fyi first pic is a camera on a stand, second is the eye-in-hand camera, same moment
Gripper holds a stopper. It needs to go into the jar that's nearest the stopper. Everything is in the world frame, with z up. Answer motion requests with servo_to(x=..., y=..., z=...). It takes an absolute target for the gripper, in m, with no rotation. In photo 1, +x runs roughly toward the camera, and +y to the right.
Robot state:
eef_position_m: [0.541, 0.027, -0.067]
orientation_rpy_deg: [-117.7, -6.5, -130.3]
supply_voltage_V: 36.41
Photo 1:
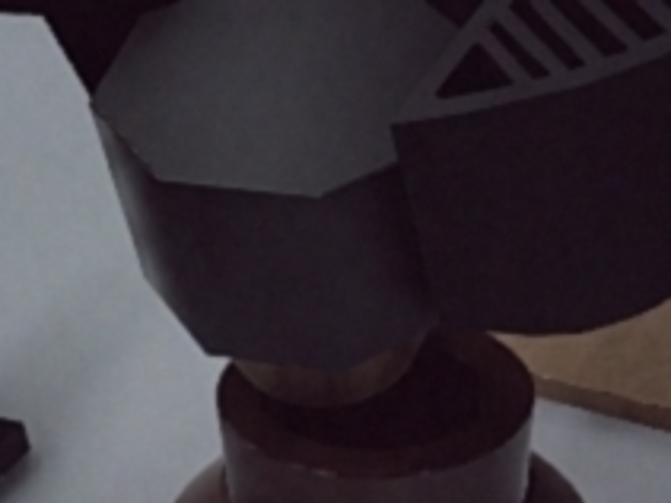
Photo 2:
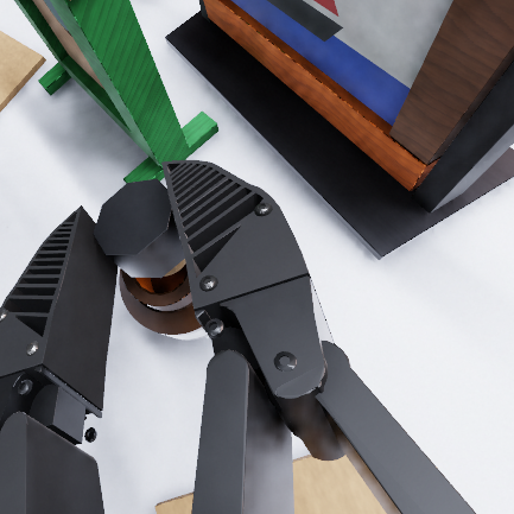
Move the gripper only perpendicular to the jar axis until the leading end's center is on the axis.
servo_to(x=0.543, y=0.032, z=-0.067)
